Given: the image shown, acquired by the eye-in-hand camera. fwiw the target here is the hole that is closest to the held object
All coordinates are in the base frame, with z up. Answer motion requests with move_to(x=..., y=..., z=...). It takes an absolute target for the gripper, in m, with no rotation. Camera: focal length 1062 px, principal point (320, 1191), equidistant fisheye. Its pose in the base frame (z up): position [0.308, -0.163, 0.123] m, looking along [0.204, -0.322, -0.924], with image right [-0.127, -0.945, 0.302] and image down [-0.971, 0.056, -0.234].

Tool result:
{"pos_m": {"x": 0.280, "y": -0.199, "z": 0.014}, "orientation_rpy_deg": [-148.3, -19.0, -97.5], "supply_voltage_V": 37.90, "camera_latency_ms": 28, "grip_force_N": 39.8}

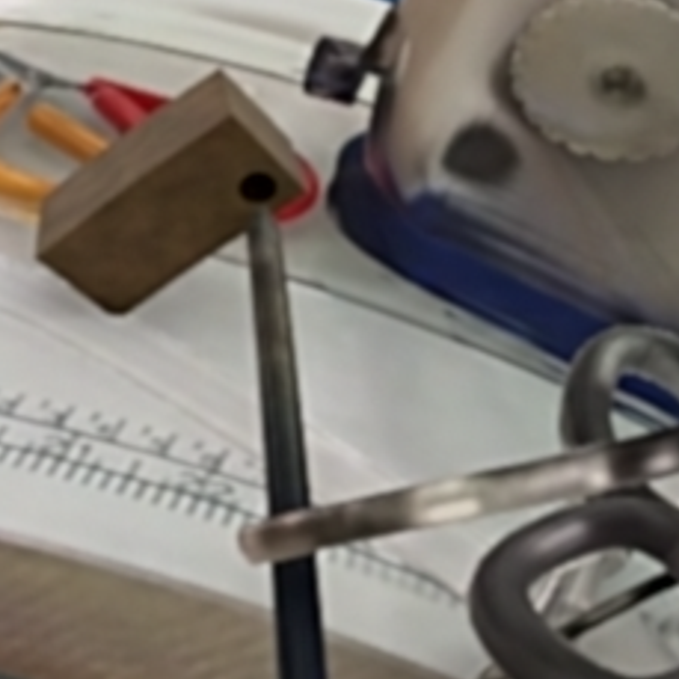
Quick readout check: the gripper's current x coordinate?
0.280 m
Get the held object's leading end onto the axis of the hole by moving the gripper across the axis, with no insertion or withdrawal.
move_to(x=0.280, y=-0.198, z=0.017)
